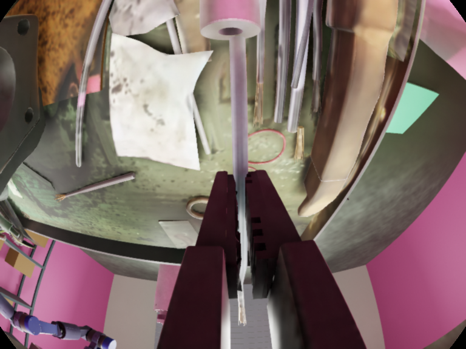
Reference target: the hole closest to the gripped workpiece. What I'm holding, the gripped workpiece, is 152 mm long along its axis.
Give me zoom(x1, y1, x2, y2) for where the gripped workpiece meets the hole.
zoom(180, 0, 290, 110)
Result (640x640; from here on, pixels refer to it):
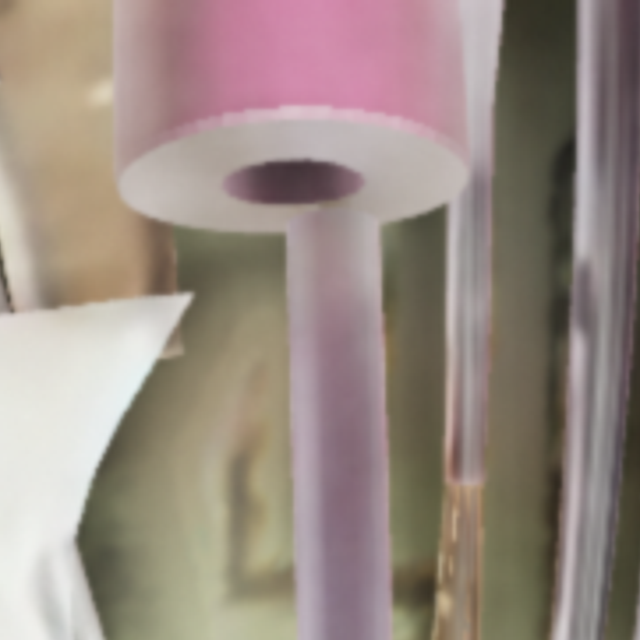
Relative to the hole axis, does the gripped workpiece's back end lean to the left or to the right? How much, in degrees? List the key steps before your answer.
Leading end at (332, 222)
10 mm back along its center line: (339, 396)
If it were straight, that would be at (339, 396)
The difference has a component of 0.3 px to the right
At about 19.39 px/mm, that's 0.3 / 19.39 = 0.0 mm
Its back end leans asin(0.0 / 10) = 0° that way
=> 0°
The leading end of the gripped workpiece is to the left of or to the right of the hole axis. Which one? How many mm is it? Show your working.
Leading end at (332, 222), hole at (293, 183)
Gap along the axis ≈ 1.9 mm
Pushed straight in, it lands at (331, 192)
Its miss has a component of 37.5 px to the right
Scale that way ≈ 19.44 px/mm
Offset = 37.5 / 19.44 = 1.9 mm
=> right, 1.9 mm
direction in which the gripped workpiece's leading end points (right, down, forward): [-0.03, -0.93, -0.36]
